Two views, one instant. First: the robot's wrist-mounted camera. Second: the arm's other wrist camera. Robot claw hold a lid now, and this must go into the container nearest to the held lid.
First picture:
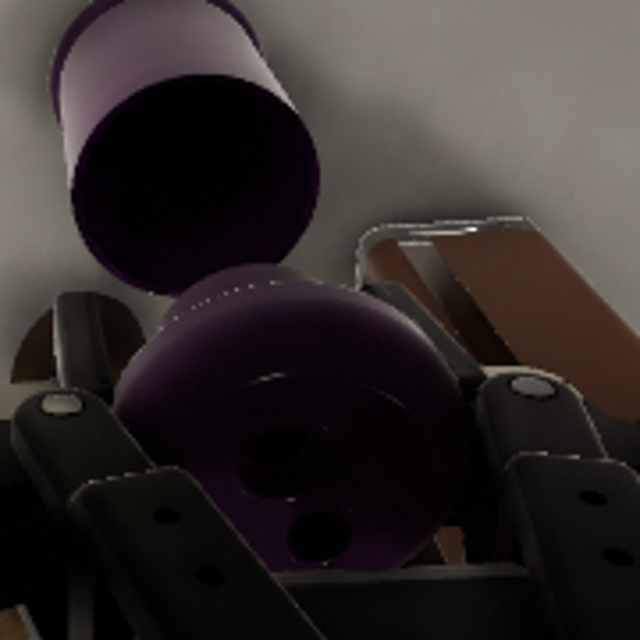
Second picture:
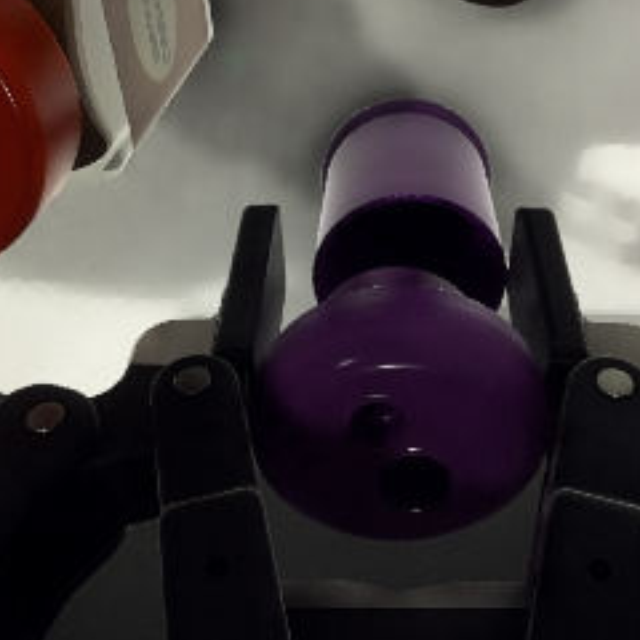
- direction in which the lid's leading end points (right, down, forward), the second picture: [0.00, -0.53, 0.85]
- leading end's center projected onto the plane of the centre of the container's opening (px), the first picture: (212, 239)
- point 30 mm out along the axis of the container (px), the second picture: (412, 368)
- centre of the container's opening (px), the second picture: (409, 281)
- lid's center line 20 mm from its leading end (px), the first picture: (281, 440)
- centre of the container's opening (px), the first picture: (196, 191)
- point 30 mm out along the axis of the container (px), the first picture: (230, 285)
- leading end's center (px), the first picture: (251, 349)
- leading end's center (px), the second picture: (395, 336)
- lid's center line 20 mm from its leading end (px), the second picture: (398, 413)
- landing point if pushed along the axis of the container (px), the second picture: (394, 244)
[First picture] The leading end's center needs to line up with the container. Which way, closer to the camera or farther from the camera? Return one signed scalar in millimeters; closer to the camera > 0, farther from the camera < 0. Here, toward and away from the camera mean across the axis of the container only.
10.0
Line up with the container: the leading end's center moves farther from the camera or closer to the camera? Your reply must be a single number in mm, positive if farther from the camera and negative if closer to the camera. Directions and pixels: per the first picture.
-10.0
